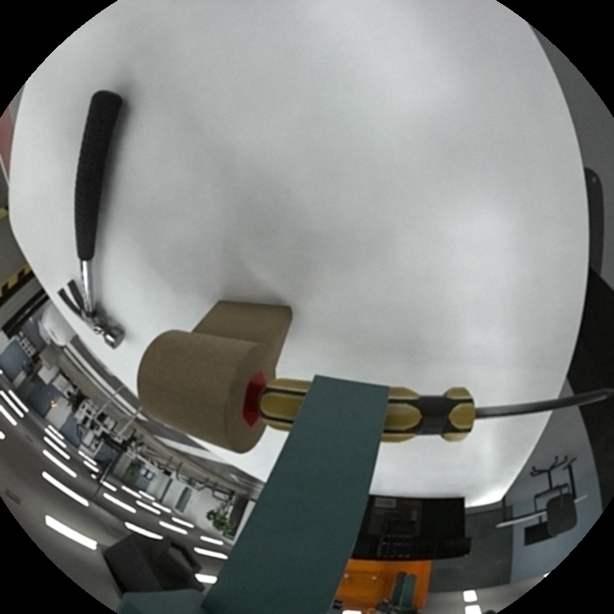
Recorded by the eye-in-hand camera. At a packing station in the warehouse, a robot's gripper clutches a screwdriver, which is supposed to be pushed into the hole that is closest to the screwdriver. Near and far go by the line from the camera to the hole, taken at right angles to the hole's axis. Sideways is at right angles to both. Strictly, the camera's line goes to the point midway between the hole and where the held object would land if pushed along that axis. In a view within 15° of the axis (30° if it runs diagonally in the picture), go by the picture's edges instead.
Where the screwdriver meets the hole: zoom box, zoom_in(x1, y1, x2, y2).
zoom_in(120, 270, 390, 540)
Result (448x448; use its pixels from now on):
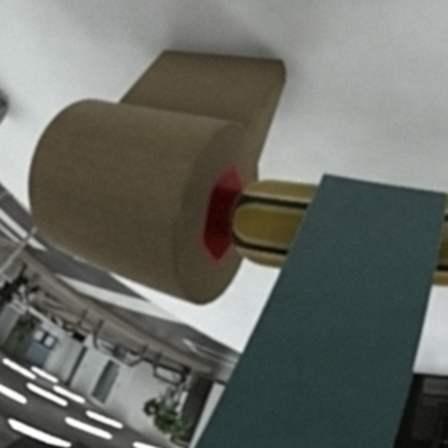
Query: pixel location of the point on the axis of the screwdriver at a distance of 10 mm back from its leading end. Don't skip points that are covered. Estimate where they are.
[274, 223]
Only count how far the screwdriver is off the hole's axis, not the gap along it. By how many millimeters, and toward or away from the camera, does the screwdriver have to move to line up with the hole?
8 mm away from the camera.
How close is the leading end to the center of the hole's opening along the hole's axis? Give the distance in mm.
6 mm
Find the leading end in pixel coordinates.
[234, 217]
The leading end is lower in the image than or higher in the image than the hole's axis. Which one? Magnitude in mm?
0 mm
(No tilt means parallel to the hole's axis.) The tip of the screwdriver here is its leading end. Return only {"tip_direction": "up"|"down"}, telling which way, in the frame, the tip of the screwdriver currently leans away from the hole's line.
{"tip_direction": "down"}
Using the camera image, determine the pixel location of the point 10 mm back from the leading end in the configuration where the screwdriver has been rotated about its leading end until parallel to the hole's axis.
[274, 225]
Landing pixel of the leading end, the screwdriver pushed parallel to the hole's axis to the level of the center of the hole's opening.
[213, 212]
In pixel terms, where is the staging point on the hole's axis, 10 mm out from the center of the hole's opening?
[261, 223]
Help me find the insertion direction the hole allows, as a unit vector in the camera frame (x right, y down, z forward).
[-0.97, -0.08, 0.24]
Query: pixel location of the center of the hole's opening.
[225, 215]
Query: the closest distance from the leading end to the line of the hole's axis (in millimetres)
8
